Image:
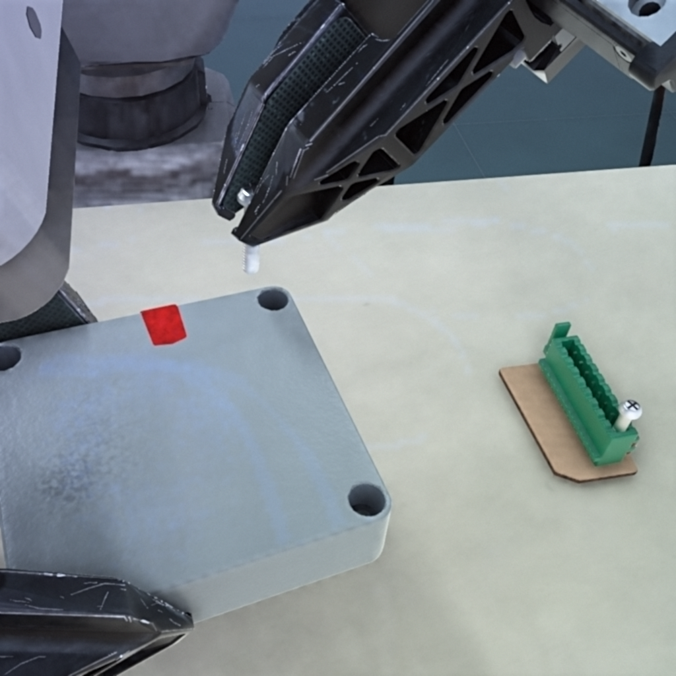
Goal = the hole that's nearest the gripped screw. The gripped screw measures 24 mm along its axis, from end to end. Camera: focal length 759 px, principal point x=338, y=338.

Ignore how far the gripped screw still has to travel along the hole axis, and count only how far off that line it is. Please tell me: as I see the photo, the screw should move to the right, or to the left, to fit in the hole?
To the right
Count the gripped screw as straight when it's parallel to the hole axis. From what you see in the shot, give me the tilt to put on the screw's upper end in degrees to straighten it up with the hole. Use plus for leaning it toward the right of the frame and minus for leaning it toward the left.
-2°
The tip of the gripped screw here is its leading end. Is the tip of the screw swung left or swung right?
It's swung left.
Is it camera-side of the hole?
Yes.
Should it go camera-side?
No.
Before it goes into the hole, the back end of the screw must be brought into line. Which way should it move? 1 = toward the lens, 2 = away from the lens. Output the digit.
1
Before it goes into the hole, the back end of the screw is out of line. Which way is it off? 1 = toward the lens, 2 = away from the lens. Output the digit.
2
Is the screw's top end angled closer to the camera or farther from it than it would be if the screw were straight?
It's angled farther from the camera.
